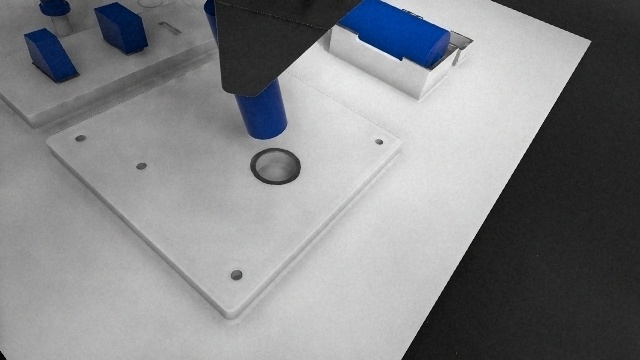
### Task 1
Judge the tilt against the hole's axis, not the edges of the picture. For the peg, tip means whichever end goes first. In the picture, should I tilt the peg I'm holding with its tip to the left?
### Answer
Yes
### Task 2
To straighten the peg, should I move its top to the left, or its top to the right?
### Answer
Top to the right
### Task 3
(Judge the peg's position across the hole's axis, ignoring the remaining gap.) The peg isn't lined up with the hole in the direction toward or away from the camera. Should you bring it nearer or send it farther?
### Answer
Nearer
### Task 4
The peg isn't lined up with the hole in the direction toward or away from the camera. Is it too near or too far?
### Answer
Too far
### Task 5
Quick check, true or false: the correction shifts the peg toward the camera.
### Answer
True
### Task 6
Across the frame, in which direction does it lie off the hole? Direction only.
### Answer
left
